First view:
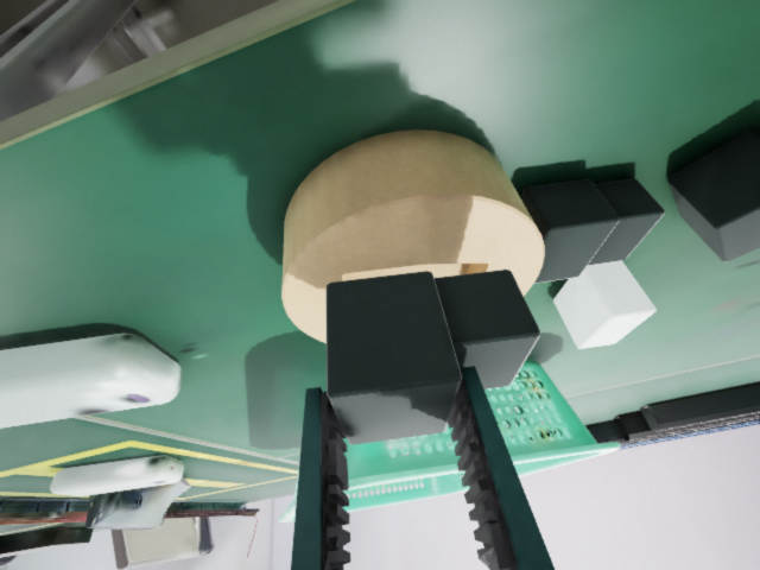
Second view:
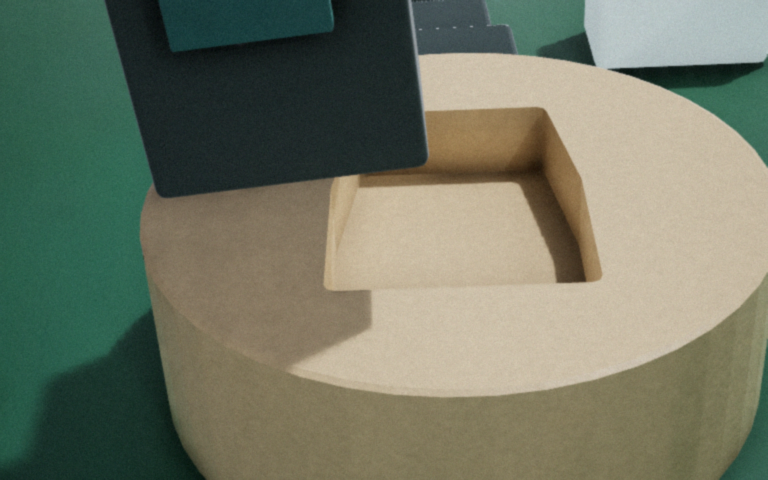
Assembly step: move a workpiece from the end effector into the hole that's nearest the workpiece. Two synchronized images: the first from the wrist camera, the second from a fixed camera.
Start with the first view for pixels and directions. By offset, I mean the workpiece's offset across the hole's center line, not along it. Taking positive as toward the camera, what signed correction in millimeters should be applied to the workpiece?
-29.5 mm
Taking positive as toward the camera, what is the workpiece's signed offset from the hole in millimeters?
+29.5 mm
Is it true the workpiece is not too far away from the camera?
Yes
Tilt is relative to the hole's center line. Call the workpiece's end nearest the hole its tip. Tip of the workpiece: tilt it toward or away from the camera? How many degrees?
Toward, 5°
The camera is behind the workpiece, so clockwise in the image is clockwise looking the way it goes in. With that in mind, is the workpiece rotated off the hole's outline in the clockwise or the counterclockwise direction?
It's rotated off in the counterclockwise direction.
